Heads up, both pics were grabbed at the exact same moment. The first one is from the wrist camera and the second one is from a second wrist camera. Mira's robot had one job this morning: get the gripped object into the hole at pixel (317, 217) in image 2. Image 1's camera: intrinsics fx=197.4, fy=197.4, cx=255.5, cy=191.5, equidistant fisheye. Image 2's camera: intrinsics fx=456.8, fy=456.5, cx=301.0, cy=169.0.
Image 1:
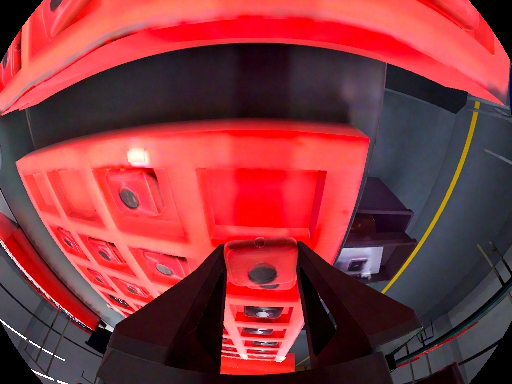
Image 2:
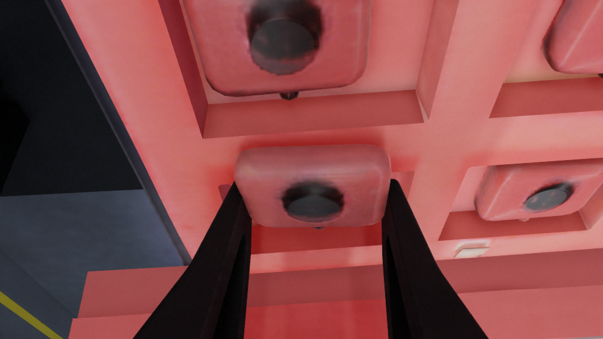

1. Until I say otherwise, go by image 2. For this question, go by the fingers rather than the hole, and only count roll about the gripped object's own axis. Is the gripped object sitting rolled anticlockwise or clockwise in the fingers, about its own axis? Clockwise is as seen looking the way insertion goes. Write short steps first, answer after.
Across its leading end, its midline runs from (243, 178) to (387, 175)
Square in the fingers, that would run from (243, 177) to (387, 177)
So it's rolled about 3° anticlockwise
Answer: anticlockwise
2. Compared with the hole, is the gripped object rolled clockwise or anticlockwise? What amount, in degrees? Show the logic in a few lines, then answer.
Across its leading end, its midline runs from (243, 178) to (387, 175)
Matched to the hole, that would run from (243, 176) to (386, 177)
So it's rolled about 4° anticlockwise
Answer: 4° anticlockwise
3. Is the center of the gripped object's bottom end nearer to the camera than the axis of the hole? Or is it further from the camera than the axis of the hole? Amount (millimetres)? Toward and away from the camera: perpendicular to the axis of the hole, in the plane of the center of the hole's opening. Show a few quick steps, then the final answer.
Image 2: leading end at (314, 177), hole at (317, 217)
Image 1: leading end at (261, 258), hole at (260, 210)
Let g be the gap along the axis, d the offset away from image 2's camera, and s the offset to the right in image 2
s ≈ 0.4 mm
In image 2 it looks -11.5 mm out along the axis: 0.86 g + 0.52 d = -11.5
In image 1 it looks 28.9 mm out along the axis: 0.62 g - 0.78 d + 0.1 s = 28.9
Solving: g = 6.1 mm, d = -32.2 mm
Answer: 32.2 mm nearer
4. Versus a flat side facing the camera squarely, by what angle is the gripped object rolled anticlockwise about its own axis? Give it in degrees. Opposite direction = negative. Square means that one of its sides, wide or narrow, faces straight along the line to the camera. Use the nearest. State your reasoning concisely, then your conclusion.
Across its leading end, its midline runs from (243, 178) to (387, 175)
Square to the camera, that would run from (242, 176) to (386, 178)
So it's rolled about 5° anticlockwise
Answer: 5
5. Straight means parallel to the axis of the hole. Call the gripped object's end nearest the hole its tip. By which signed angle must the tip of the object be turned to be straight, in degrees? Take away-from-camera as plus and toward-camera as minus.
+5°
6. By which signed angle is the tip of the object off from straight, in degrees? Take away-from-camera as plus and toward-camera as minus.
-5°
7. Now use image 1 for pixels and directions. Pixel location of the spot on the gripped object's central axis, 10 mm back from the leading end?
(262, 271)
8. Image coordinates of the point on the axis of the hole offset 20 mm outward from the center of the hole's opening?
(257, 238)
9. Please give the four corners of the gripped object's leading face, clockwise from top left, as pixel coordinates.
(222, 239), (297, 233), (294, 273), (231, 277)
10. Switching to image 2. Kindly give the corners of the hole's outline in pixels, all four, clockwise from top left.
(216, 184), (416, 170), (395, 243), (238, 255)
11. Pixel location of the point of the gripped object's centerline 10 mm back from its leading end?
(313, 208)
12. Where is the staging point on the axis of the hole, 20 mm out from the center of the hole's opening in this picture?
(322, 270)
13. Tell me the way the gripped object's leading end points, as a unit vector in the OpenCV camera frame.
[0.03, -0.85, 0.53]
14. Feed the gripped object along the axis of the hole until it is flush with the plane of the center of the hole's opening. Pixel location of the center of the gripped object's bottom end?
(312, 161)
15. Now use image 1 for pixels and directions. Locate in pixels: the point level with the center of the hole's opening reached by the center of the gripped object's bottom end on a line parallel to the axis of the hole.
(261, 251)
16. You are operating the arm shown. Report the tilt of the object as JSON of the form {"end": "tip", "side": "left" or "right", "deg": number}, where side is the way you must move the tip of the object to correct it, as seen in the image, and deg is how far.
{"end": "tip", "side": "right", "deg": 5}
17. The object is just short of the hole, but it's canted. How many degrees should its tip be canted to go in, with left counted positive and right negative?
-5°
